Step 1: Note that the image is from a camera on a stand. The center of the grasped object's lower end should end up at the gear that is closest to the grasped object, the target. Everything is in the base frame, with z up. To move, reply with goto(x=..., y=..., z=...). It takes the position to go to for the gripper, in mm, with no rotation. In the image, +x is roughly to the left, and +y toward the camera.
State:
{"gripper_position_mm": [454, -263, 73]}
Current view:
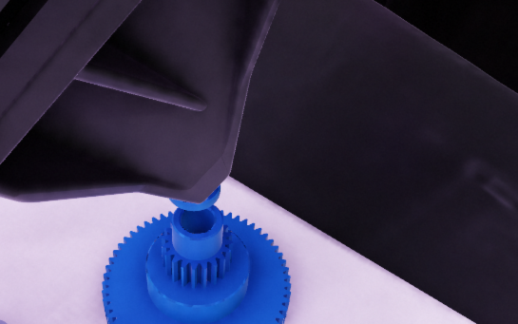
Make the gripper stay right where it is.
goto(x=454, y=-263, z=73)
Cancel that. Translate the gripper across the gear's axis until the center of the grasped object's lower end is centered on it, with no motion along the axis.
goto(x=453, y=-266, z=73)
